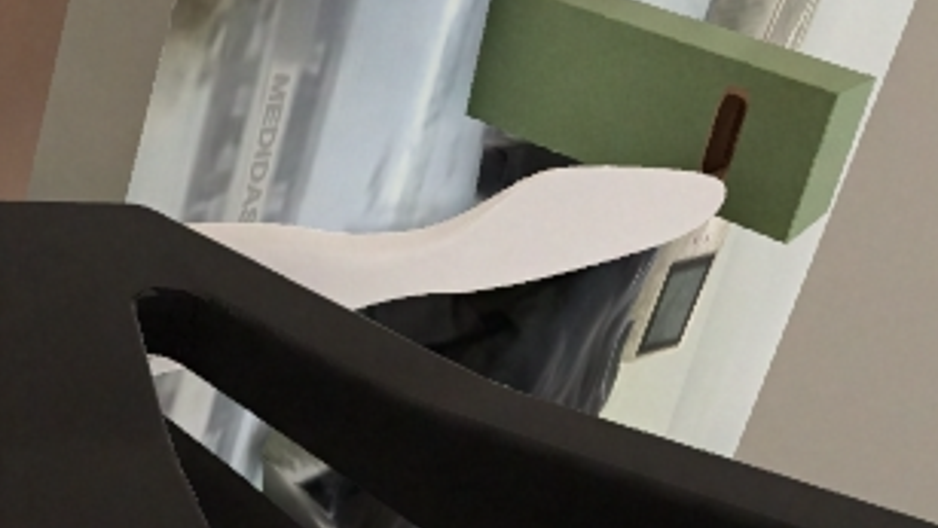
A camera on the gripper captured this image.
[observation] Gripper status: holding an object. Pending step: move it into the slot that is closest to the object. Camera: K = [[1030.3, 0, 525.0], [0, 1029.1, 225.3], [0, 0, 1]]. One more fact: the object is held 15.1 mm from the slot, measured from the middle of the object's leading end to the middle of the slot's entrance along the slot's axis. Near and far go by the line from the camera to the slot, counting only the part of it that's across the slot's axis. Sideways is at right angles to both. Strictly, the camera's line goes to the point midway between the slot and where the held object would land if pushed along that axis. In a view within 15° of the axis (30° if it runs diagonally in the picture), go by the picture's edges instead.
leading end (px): (718,204)
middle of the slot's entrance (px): (723,138)
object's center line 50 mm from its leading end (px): (579,222)
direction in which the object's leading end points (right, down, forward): [0.55, -0.07, 0.83]
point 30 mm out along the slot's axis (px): (663,163)
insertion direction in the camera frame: [0.50, -0.21, 0.84]
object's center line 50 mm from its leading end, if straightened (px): (597,274)
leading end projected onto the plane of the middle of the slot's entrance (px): (744,189)
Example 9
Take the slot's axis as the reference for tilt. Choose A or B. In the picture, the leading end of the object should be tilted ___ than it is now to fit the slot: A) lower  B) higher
B
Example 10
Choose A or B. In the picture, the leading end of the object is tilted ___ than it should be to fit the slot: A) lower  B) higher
A
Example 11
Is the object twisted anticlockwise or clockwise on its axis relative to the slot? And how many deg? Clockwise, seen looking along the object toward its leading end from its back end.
clockwise, 13 degrees
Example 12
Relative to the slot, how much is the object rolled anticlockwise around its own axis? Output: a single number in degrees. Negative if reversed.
-13
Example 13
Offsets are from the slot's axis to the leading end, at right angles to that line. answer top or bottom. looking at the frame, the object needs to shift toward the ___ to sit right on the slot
top
